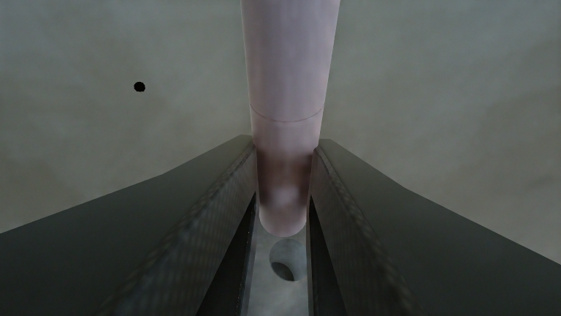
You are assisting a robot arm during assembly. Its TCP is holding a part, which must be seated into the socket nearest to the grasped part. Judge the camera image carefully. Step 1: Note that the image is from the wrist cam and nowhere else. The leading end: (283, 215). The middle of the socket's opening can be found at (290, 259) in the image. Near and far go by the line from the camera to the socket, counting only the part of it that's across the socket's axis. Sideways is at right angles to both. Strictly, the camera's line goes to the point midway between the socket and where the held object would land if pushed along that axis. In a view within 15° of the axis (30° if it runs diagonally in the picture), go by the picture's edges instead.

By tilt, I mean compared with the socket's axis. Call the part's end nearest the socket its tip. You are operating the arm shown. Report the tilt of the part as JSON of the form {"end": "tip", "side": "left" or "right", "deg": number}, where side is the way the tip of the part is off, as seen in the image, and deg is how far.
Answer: {"end": "tip", "side": "right", "deg": 11}
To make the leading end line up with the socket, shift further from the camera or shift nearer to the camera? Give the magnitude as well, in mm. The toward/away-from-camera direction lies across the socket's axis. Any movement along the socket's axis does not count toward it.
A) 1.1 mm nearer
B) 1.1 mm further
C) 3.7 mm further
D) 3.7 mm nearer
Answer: A
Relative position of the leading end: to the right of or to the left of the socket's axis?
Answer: left
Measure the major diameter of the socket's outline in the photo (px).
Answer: 44 px
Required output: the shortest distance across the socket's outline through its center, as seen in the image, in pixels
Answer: 40 px
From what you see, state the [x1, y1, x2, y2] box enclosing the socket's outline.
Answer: [269, 238, 310, 281]
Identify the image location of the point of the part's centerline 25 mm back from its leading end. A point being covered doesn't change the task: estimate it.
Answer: (284, 158)
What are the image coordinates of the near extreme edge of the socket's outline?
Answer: (280, 278)
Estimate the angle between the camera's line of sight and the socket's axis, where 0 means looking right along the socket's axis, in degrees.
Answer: 25 degrees
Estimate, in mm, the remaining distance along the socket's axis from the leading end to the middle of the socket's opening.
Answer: 19.1 mm
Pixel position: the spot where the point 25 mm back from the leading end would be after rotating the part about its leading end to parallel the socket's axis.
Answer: (308, 161)
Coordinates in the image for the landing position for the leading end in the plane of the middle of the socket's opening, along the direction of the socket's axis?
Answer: (270, 243)
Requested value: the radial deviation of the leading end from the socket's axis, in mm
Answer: 8.1 mm
